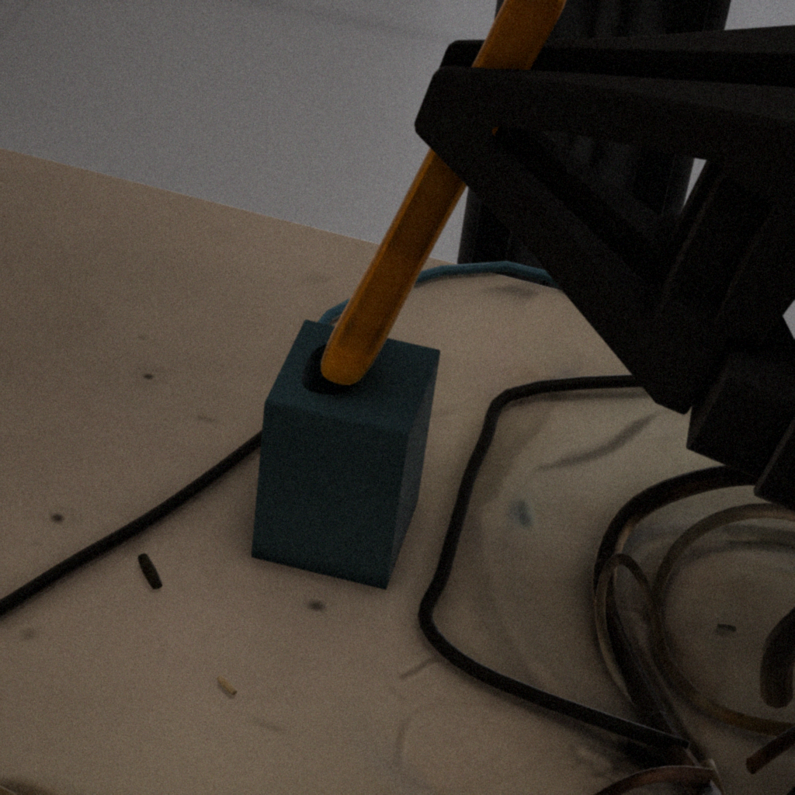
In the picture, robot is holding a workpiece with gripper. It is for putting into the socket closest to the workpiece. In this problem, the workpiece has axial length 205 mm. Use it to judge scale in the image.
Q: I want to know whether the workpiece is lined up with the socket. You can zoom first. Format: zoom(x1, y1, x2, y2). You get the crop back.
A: zoom(210, 180, 530, 500)
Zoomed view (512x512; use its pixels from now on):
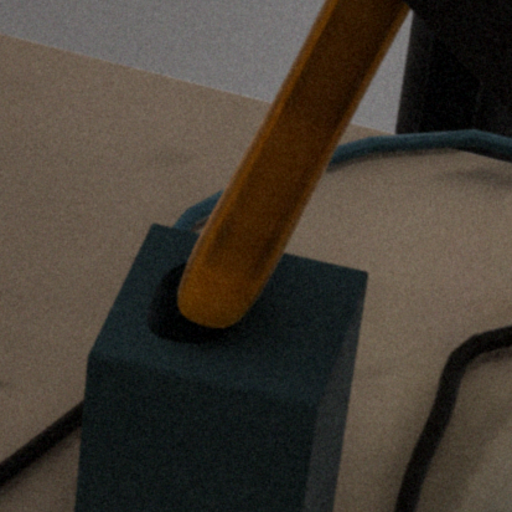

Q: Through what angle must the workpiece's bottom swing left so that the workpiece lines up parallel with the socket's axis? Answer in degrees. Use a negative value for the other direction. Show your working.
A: Bottom at (205, 307)
50 mm back along its center line: (357, 23)
If it were straight, that would be at (240, 0)
The difference has a component of 119.3 px right
At about 7.66 px/mm, that's 119.3 / 7.66 = 15.6 mm
Its top leans asin(15.6 / 50) = 18° that way, so its bottom points left
=> -18

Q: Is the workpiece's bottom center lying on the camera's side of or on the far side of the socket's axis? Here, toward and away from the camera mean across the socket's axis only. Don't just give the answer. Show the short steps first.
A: Bottom at (205, 307), socket at (197, 301)
Gap along the axis ≈ 1.3 mm
Pushed straight in, it lands at (204, 315)
Its miss has a component of 12.4 px towards the camera
Scale that way ≈ 4.27 px/mm
Offset = 12.4 / 4.27 = 2.9 mm
=> camera's side

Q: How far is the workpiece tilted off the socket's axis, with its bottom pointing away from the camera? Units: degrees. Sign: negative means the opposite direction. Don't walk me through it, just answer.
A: -2

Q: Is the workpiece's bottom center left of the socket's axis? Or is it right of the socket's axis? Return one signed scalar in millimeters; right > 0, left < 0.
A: 1.3

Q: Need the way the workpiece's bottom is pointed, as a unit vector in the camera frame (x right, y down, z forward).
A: [-0.41, 0.74, 0.54]

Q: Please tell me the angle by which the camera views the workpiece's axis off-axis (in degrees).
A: 57

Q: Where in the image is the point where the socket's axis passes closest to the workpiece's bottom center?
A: (197, 294)
